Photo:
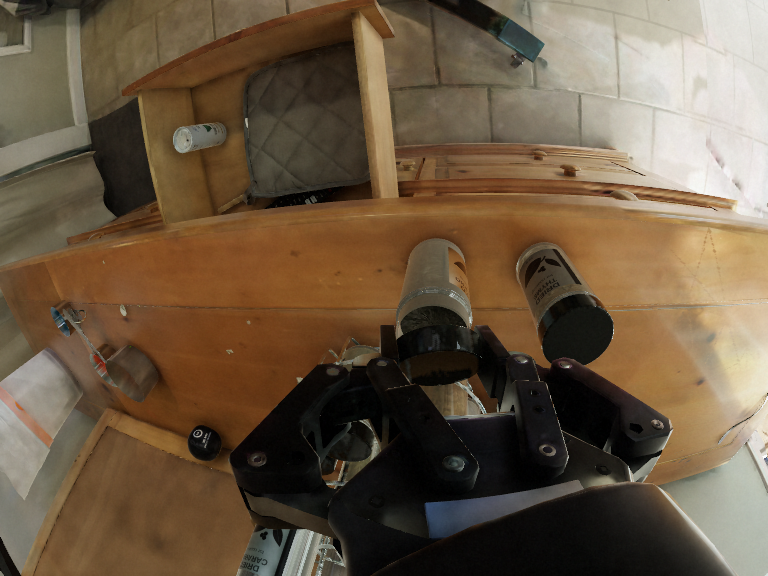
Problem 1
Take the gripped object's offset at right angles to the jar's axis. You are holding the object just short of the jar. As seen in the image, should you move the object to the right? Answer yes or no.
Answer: No
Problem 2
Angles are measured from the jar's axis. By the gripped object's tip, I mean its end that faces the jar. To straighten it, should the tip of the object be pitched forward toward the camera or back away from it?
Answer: The tip should be pitched back away from the camera.
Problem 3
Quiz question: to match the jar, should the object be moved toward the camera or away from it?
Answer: Away from it
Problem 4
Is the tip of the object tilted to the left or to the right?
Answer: The tip is tilted to the left.
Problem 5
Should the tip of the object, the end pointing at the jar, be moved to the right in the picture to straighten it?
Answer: Yes
